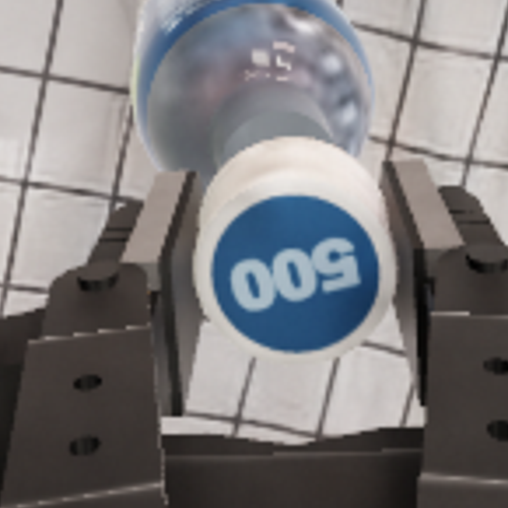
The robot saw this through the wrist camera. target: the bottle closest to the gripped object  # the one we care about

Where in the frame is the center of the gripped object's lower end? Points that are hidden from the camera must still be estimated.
(293, 228)
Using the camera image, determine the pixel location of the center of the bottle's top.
(279, 168)
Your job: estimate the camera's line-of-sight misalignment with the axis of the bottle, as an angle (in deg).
22°
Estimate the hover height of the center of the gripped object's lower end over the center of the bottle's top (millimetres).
39.8 mm
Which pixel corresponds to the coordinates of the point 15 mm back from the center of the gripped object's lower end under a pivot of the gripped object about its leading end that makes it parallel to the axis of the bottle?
(307, 270)
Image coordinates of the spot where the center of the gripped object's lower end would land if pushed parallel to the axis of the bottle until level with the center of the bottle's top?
(265, 146)
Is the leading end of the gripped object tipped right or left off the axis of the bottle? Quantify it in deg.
right, 6°
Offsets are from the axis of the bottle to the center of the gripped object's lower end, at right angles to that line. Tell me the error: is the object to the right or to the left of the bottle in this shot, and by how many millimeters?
To the left, 1.3 millimeters
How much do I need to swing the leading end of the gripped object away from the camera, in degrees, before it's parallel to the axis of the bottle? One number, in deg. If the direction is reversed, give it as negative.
-4
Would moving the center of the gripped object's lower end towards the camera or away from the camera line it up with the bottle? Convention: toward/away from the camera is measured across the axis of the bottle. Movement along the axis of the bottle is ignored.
away
